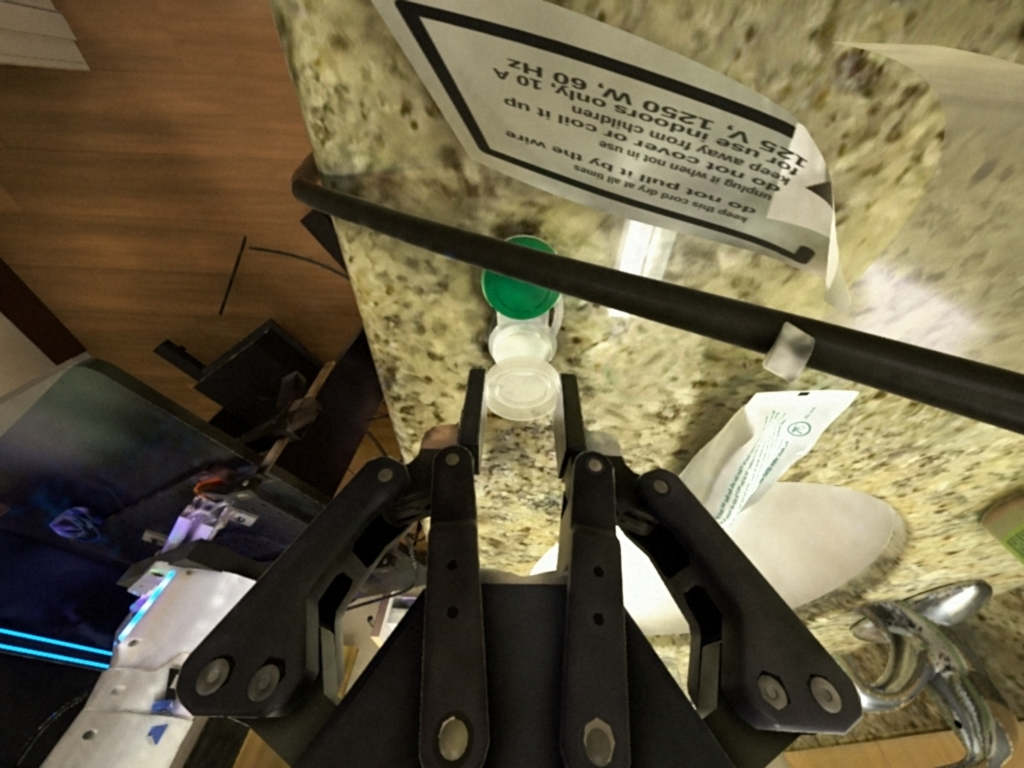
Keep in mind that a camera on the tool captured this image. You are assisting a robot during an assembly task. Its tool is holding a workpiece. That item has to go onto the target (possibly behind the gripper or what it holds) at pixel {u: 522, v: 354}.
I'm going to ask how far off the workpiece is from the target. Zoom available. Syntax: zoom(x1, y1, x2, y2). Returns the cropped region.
zoom(450, 320, 590, 460)
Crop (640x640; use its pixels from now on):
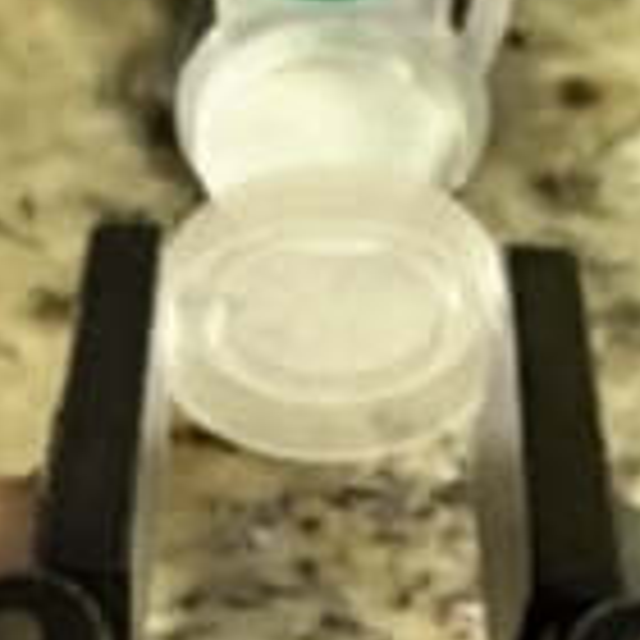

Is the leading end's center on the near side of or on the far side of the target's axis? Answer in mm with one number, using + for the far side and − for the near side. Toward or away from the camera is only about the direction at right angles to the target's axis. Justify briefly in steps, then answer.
Leading end at (330, 291), target at (329, 157)
Gap along the axis ≈ 19.3 mm
Pushed straight on, it lands at (333, 171)
Its miss has a component of 13.7 px to the far side
Scale that way ≈ 8.19 px/mm
Offset = 13.7 / 8.19 = 1.7 mm
So: 1.7

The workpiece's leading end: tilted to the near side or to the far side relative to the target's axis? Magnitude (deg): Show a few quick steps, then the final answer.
If it were straight, the workpiece would be seen about 39° from end-on
It's seen about 46° from end-on
Its back end leans 46 - 39 = 7° to the far side, so its leading end points to the near side
So: 7° to the near side

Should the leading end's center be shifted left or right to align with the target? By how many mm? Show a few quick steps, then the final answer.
Leading end at (330, 291), target at (329, 157)
Gap along the axis ≈ 19.3 mm
Pushed straight on, it lands at (333, 171)
Its miss has a component of 4.0 px right
Scale that way ≈ 9.91 px/mm
Offset = 4.0 / 9.91 = 0.4 mm
So: 0.4 mm left
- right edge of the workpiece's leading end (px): (503, 296)
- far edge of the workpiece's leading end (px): (327, 402)
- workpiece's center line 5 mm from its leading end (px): (329, 331)
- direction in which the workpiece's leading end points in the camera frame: [0.04, -0.72, 0.70]
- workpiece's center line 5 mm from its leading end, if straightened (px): (329, 327)
